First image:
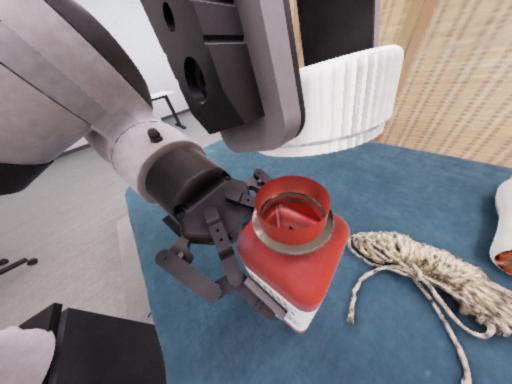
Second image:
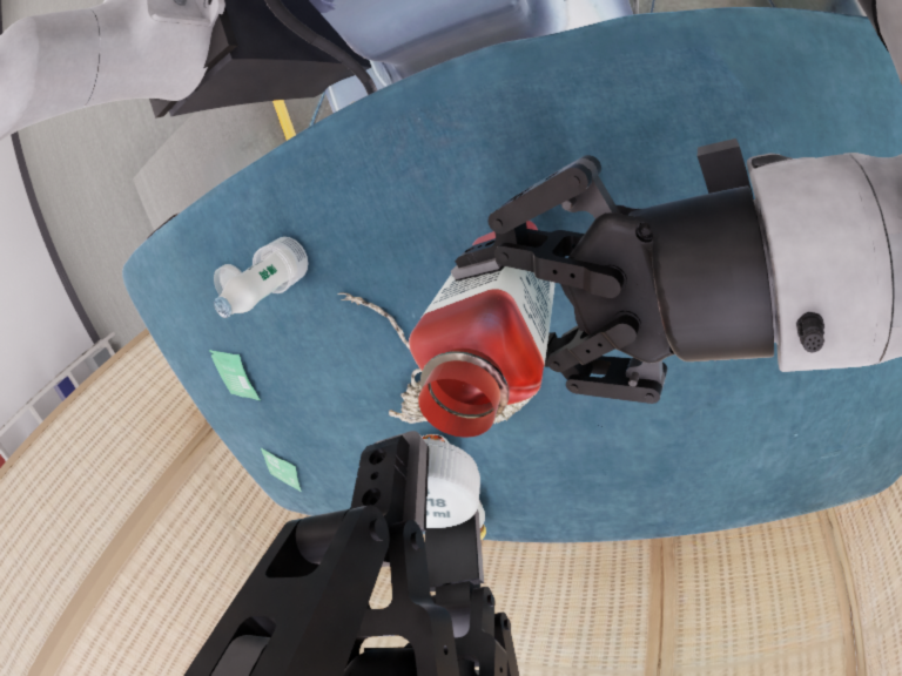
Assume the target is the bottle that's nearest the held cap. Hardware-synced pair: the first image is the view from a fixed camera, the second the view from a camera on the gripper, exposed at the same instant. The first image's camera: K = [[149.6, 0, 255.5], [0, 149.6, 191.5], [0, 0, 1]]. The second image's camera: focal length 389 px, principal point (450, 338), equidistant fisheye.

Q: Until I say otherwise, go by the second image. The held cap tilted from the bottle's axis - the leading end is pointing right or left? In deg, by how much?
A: 11 degrees left
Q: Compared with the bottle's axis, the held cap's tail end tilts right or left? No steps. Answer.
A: right
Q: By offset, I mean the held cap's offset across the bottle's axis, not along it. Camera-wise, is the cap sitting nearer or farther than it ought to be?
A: farther
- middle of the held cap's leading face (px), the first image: (309, 135)
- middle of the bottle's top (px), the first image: (290, 214)
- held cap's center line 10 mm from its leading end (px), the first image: (308, 102)
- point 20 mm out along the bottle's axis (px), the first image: (290, 187)
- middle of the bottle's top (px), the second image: (463, 391)
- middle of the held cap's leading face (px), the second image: (429, 469)
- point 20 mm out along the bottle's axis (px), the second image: (451, 420)
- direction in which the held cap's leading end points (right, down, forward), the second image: [0.08, -0.57, 0.82]
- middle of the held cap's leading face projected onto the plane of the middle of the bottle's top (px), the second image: (457, 400)
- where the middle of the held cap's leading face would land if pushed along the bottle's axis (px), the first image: (304, 213)
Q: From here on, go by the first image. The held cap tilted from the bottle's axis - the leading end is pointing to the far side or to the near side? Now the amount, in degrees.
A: 10 degrees to the near side
